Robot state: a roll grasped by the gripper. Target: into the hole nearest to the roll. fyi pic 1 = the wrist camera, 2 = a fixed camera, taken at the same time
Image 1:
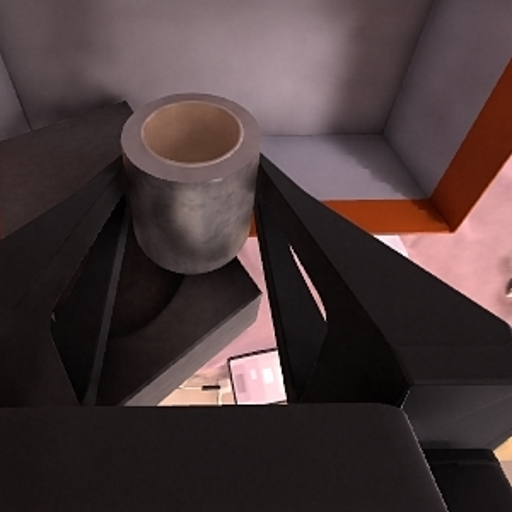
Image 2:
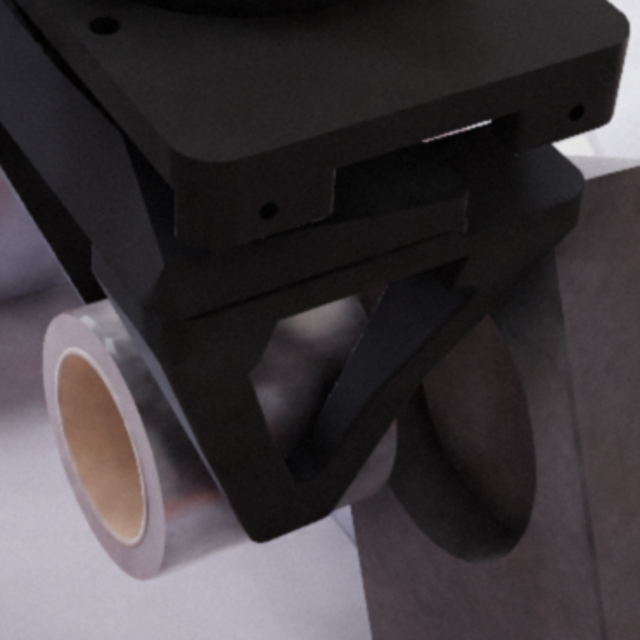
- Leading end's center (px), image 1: x=192, y=214
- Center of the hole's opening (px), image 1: x=118, y=251
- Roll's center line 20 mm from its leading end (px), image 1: x=192, y=178
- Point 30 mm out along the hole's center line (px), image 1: x=106, y=198
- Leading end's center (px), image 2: x=327, y=370
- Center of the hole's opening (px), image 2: x=439, y=409
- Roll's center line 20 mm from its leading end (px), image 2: x=225, y=405
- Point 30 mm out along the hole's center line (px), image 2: x=277, y=461
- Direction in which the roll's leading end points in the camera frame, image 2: [0.83, -0.27, 0.48]
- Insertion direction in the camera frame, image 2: [0.82, -0.23, 0.52]
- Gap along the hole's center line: 3 mm
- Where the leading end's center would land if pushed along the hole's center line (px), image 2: x=343, y=365
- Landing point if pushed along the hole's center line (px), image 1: x=192, y=219
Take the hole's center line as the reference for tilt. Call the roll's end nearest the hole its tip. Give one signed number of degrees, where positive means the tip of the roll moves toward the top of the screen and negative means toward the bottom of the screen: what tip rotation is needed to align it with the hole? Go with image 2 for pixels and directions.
-2
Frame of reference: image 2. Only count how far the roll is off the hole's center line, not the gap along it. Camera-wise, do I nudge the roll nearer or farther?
nearer
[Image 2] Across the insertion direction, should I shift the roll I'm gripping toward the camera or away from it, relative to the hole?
I should shift it toward the camera.
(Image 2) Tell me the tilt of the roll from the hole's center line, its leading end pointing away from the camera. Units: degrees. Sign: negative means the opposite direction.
-2
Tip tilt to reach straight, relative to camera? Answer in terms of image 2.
2° away from the camera.
